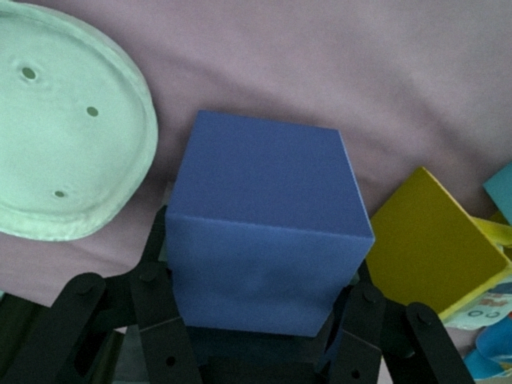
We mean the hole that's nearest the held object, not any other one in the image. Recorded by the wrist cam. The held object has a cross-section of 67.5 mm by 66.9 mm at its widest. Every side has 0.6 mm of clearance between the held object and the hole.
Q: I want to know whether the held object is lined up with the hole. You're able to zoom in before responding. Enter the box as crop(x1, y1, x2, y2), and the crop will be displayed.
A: crop(90, 84, 390, 384)
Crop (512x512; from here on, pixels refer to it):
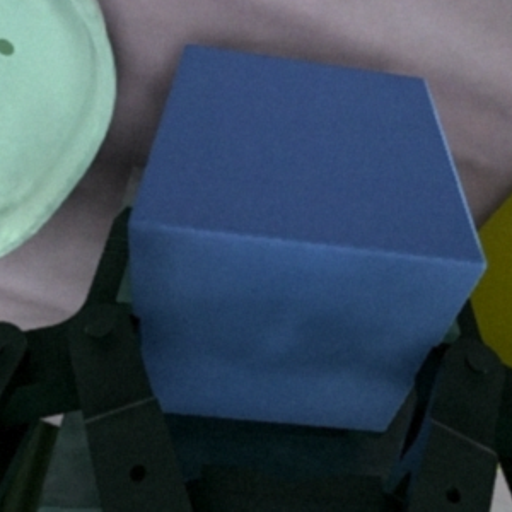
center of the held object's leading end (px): (268, 315)
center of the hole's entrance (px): (264, 322)
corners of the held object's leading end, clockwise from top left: (178, 224), (363, 246), (385, 433), (136, 411)
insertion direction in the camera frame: [-0.13, 0.70, 0.70]
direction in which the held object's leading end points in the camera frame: [-0.15, 0.74, 0.66]
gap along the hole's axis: 5.1 mm
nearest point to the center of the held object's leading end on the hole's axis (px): (266, 314)
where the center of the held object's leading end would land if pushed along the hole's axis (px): (266, 324)
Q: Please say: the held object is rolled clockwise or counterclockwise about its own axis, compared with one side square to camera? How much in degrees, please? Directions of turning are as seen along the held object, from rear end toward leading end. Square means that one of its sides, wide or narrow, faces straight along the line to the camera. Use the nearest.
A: counterclockwise, 9 degrees
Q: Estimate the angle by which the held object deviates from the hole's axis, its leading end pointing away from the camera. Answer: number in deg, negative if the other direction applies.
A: -3
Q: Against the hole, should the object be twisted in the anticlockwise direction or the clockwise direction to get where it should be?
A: anticlockwise
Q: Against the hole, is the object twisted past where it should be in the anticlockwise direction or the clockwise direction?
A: clockwise
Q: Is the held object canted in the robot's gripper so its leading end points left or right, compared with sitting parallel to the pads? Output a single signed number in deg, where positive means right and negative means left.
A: 0
